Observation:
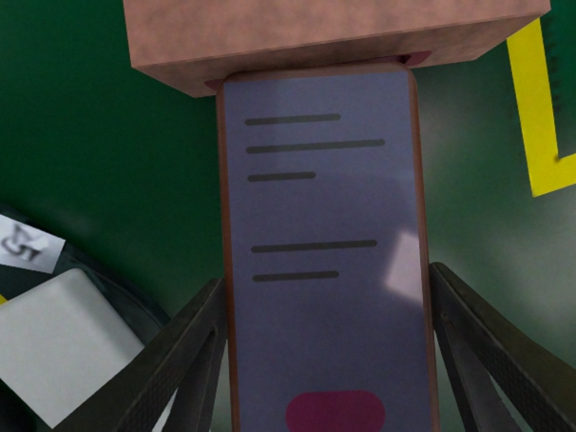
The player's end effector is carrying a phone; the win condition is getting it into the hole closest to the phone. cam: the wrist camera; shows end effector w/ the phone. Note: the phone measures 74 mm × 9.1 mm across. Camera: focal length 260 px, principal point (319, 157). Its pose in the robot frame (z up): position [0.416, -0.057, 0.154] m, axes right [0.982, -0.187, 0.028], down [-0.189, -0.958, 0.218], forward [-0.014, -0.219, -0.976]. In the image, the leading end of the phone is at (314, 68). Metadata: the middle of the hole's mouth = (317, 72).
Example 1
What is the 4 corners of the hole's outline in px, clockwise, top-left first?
(221, 79), (414, 53), (403, 65), (233, 88)

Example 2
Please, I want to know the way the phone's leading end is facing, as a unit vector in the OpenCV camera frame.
[-0.06, -1.00, 0.03]

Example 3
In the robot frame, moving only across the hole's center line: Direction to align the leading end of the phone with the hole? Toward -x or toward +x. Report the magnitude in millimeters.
+x, 1.4 mm

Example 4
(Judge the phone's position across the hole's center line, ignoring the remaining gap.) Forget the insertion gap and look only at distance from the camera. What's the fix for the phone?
Move it away from the camera.

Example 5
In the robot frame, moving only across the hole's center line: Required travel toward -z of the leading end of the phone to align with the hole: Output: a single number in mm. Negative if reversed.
+13.7

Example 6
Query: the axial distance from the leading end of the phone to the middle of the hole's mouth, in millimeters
2.9 mm

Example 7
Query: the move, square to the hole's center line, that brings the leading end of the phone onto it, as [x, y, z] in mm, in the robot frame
[1.4, -3.3, -13.7]

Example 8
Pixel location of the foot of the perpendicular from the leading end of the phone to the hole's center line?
(318, 79)

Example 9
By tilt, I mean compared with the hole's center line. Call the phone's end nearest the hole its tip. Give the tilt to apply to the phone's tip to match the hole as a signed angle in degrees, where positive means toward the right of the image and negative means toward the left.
-4°

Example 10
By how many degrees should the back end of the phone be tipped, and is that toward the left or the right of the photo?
4°, toward the right.

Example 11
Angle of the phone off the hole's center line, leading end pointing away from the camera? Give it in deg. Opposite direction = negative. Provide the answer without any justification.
+1

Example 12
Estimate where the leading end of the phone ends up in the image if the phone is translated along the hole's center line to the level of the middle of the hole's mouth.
(313, 60)
